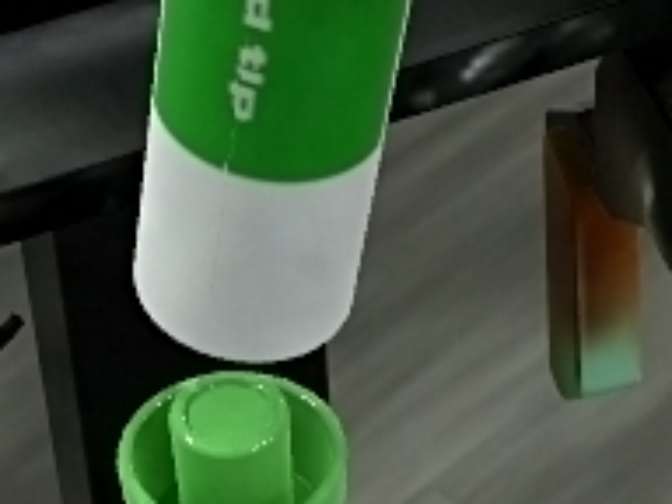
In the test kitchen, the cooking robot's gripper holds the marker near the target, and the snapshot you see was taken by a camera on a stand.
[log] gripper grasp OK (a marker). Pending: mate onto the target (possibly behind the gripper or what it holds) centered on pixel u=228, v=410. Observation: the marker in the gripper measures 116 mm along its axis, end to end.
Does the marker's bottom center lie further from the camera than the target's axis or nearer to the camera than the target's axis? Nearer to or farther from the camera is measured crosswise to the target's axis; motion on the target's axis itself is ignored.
Further

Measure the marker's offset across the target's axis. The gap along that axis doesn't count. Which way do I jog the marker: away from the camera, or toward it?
toward

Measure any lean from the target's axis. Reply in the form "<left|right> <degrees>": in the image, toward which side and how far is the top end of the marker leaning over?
right 9

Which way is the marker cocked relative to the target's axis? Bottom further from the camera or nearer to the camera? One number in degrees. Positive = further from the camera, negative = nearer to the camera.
1

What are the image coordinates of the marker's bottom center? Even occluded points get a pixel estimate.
[243, 288]

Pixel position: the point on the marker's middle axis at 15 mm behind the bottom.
[264, 144]

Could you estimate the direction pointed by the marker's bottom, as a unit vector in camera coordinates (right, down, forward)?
[-0.20, 0.63, 0.75]

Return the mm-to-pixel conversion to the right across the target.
12.5

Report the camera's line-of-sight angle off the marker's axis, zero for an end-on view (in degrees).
46 degrees

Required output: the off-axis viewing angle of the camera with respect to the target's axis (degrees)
44 degrees

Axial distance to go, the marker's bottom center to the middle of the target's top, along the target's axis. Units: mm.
12.5 mm

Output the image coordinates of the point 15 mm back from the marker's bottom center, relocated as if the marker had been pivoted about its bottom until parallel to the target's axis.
[232, 140]
